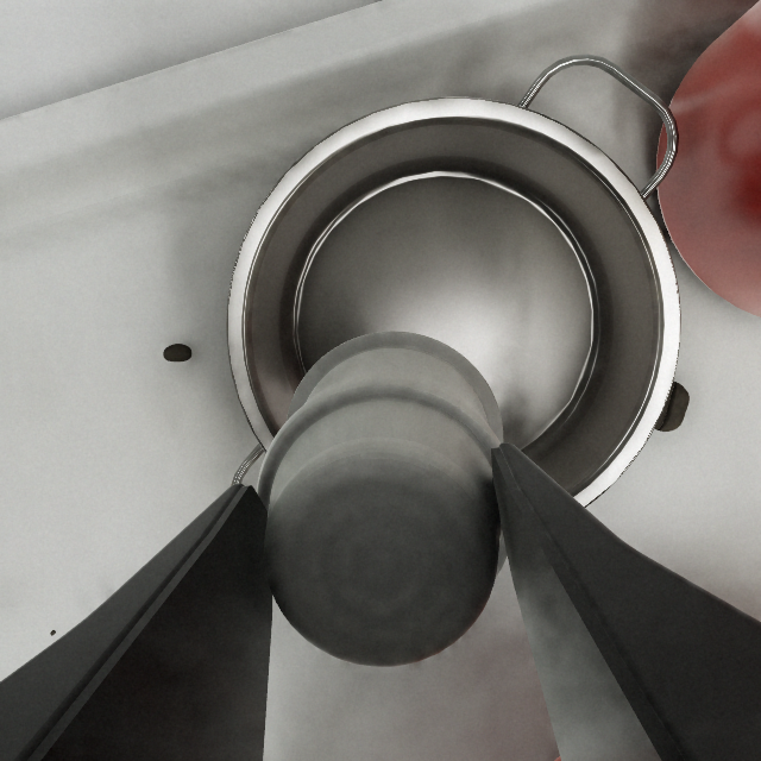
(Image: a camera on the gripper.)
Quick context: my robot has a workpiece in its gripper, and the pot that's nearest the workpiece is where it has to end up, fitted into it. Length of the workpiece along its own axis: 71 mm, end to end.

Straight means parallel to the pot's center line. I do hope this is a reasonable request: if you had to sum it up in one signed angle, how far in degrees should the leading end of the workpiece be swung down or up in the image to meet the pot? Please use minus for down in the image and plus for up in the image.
-3°

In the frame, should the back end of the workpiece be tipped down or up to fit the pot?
up

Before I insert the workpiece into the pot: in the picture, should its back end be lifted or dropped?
Lifted

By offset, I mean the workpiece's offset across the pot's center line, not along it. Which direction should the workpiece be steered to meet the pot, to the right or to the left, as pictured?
It should be steered to the right.

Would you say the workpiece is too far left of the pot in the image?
Yes

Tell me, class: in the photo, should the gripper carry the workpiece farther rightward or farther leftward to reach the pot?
It should carry it farther rightward.

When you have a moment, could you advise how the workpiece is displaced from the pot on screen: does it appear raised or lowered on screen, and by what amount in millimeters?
Lowered, 23.2 mm

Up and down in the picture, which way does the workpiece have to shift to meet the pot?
Up
